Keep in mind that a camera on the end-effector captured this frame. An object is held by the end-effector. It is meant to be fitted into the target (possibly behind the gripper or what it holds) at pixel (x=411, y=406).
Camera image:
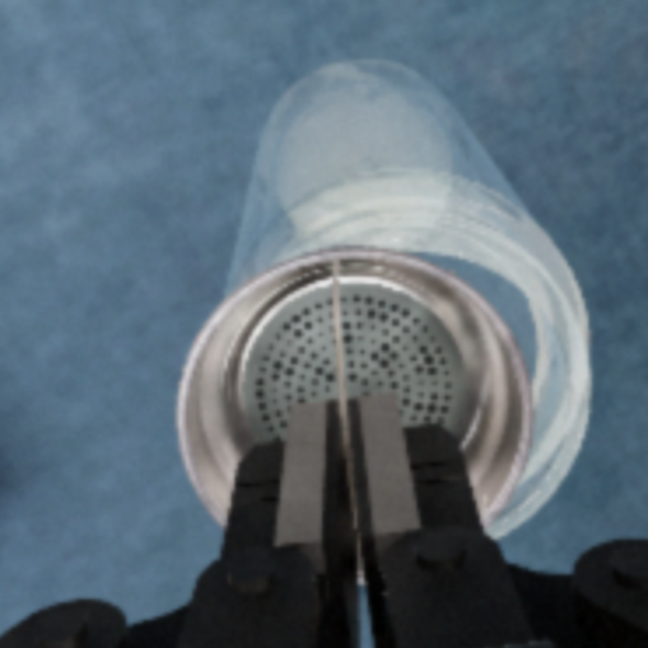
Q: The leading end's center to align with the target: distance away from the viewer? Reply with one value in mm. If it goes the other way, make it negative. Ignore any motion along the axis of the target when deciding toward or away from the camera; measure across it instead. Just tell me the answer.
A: 6.6

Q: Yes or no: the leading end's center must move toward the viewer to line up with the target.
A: no

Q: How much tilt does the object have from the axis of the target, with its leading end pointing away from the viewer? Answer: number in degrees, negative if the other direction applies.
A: 4.8

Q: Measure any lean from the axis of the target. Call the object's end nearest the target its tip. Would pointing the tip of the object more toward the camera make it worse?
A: No

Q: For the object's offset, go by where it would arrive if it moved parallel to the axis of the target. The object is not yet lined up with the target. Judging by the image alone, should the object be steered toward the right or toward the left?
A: Toward the right

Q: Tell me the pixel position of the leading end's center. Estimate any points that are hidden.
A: (353, 389)

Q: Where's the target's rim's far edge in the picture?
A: (433, 546)

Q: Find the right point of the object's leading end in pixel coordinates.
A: (490, 368)

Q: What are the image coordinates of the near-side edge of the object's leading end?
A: (331, 256)

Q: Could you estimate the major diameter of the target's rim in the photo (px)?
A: 321

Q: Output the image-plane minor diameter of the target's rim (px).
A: 291

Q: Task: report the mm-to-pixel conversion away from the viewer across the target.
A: 5.6

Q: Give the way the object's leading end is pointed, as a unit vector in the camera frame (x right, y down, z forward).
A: [0.00, -0.24, 0.97]

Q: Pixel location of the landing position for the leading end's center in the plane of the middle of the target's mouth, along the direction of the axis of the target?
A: (352, 378)
